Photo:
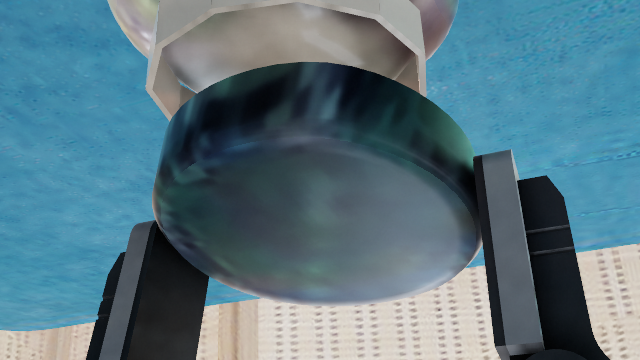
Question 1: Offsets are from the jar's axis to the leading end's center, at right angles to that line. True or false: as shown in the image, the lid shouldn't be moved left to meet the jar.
False
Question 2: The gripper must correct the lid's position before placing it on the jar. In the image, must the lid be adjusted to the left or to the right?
To the left
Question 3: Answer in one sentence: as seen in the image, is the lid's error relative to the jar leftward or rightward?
Its error is rightward.
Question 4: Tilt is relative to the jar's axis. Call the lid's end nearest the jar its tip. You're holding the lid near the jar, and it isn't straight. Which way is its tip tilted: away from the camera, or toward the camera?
away
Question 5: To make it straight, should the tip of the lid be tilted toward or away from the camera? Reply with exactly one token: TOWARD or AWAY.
TOWARD
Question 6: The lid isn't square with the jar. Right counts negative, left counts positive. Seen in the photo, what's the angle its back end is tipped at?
4.4°
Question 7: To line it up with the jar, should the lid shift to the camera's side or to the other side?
the camera's side
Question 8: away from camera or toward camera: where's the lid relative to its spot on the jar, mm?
away from camera, 3.0 mm
